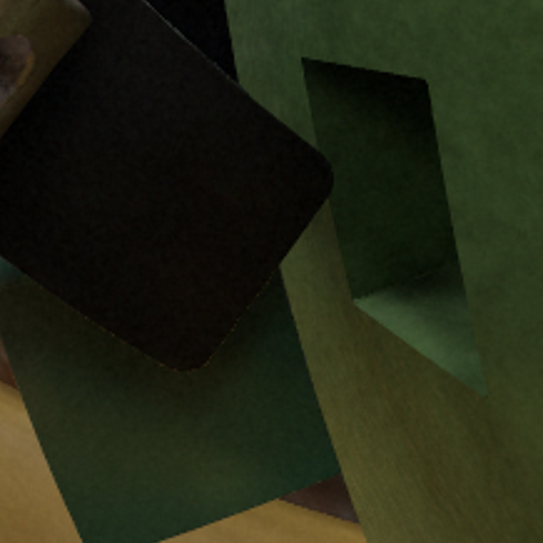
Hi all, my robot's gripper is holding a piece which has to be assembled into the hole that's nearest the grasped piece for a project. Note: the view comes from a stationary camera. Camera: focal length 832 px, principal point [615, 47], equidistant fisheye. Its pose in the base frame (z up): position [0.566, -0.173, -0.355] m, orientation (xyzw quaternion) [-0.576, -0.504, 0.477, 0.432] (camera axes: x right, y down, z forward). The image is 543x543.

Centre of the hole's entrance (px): [381, 214]
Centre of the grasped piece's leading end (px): [266, 322]
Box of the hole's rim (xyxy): [300, 56, 488, 399]
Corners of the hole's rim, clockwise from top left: [300, 56], [427, 79], [488, 399], [352, 302]
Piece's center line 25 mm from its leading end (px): [36, 392]
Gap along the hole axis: 0.0110 m
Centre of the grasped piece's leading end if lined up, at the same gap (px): [271, 250]
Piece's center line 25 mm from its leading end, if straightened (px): [38, 398]
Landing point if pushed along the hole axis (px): [359, 289]
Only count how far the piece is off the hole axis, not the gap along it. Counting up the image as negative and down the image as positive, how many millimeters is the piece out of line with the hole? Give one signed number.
+6.2 mm
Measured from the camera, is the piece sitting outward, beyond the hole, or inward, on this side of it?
Outward
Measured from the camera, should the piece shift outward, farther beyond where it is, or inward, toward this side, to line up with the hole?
Inward
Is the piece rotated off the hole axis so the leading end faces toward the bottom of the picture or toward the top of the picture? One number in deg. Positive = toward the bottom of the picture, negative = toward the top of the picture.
1
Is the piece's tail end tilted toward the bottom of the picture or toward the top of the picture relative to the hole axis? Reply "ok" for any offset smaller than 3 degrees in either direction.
ok
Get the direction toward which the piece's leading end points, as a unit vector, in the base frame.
[-0.63, 0.78, -0.02]
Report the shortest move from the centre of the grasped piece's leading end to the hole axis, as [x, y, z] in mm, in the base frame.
[8.0, 6.6, 11.1]
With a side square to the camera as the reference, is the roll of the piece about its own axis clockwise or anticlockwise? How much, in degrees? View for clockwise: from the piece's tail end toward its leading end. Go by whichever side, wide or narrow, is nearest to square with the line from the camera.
Clockwise, 16 degrees
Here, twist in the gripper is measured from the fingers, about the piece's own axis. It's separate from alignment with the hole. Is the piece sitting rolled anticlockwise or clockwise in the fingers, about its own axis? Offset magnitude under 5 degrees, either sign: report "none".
Anticlockwise
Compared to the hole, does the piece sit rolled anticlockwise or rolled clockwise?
Anticlockwise
